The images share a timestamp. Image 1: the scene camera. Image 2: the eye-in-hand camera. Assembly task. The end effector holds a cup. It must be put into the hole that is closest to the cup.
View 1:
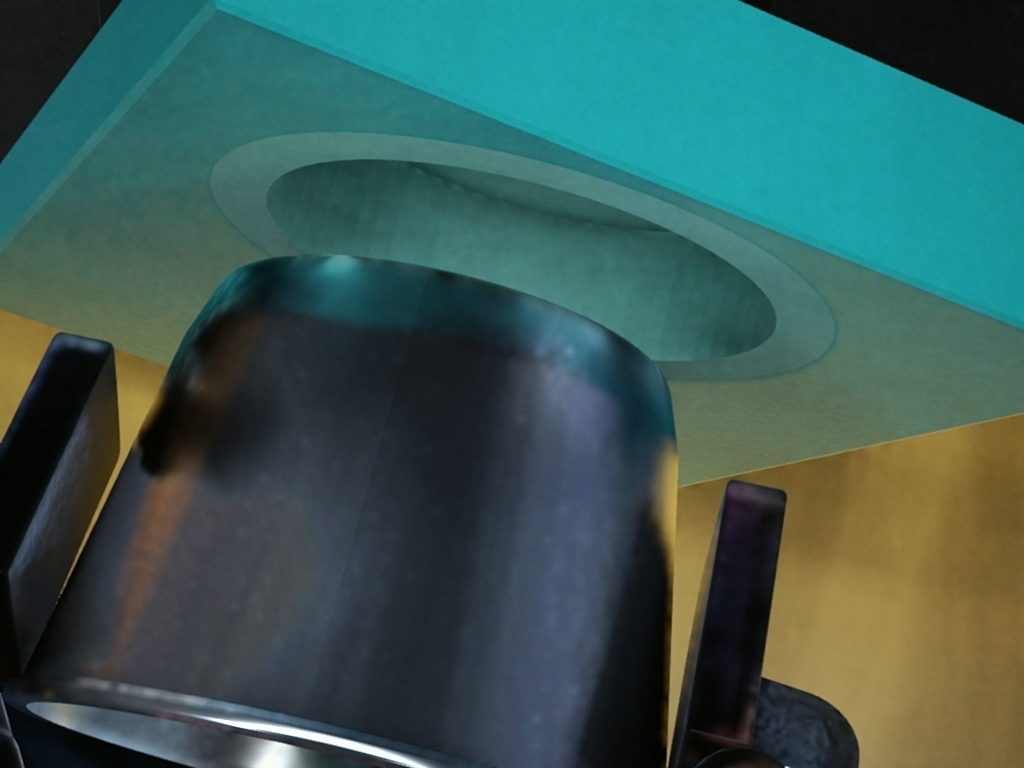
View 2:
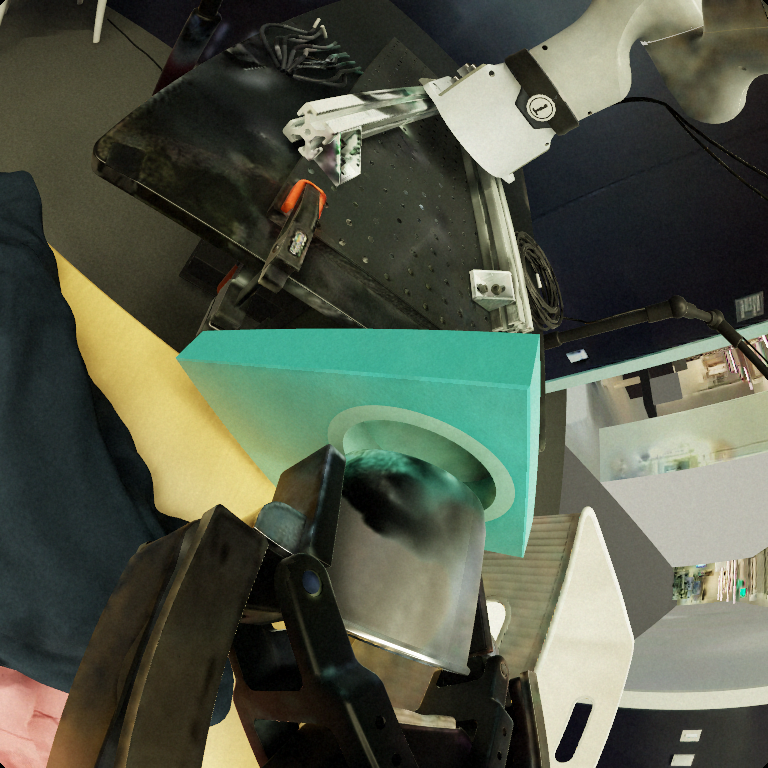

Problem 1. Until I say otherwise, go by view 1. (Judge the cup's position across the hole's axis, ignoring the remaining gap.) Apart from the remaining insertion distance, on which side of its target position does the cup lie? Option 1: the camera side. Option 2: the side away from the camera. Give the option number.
1

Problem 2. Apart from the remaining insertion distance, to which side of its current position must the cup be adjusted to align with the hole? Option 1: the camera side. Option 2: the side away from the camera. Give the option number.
2

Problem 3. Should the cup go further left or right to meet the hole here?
right

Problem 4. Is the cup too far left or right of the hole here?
left
